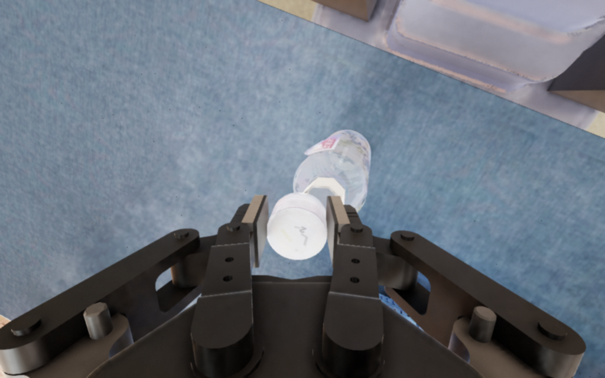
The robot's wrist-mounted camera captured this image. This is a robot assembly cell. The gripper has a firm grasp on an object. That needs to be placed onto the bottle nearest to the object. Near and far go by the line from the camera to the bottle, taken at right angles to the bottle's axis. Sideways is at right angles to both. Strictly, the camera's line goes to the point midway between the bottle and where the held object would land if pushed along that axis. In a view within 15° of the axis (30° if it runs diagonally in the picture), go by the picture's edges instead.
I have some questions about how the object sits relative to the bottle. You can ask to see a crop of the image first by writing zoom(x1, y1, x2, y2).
zoom(230, 150, 380, 300)
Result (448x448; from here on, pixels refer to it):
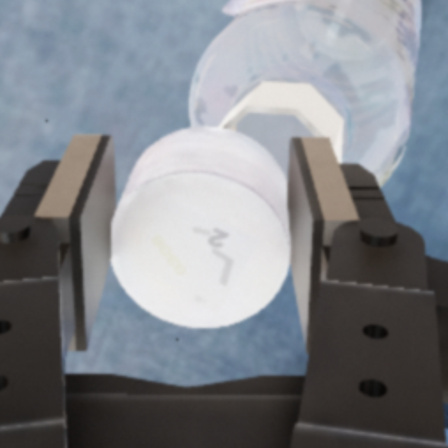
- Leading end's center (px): (208, 199)
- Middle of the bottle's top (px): (270, 166)
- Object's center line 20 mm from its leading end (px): (198, 250)
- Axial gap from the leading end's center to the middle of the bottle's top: 8.9 mm
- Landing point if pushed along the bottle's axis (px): (219, 182)
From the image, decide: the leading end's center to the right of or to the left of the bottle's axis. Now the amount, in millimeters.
Left, 7.6 mm
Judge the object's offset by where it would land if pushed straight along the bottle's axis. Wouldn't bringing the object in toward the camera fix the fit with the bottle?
Yes
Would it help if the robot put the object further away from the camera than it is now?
No
